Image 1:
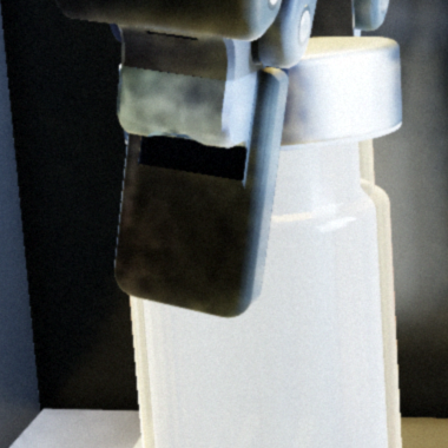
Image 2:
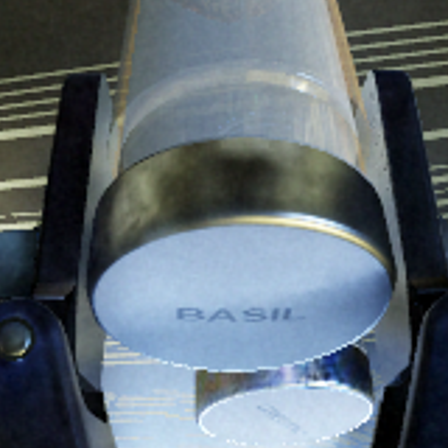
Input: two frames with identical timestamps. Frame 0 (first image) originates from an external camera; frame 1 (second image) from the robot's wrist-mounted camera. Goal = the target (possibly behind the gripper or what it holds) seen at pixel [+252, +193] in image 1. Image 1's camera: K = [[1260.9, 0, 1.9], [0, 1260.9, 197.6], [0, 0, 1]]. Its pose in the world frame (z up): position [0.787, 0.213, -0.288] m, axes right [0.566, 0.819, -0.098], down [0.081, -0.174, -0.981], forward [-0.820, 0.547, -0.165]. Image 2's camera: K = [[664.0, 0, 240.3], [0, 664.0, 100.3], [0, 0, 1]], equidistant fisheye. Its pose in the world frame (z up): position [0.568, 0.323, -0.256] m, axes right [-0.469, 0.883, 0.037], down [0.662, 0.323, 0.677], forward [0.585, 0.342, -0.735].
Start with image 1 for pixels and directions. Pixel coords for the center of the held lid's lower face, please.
(260, 132)

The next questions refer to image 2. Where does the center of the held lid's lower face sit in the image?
(239, 233)

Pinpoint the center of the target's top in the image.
(240, 174)

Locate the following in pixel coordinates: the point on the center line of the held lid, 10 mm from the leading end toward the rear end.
(241, 289)

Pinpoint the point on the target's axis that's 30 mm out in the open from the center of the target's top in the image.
(249, 342)

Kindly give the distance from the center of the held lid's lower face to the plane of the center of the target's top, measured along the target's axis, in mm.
10.2 mm

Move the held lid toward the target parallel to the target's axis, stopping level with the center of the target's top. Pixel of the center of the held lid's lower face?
(236, 183)

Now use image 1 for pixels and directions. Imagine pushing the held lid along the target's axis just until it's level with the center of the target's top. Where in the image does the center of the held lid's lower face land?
(264, 193)

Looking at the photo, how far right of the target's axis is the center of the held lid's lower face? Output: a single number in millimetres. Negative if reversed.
+1.9

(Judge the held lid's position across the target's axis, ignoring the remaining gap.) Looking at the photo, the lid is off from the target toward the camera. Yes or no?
Yes

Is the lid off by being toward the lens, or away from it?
Toward the lens, 1.2 mm.

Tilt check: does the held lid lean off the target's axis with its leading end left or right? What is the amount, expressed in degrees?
left, 0.4°
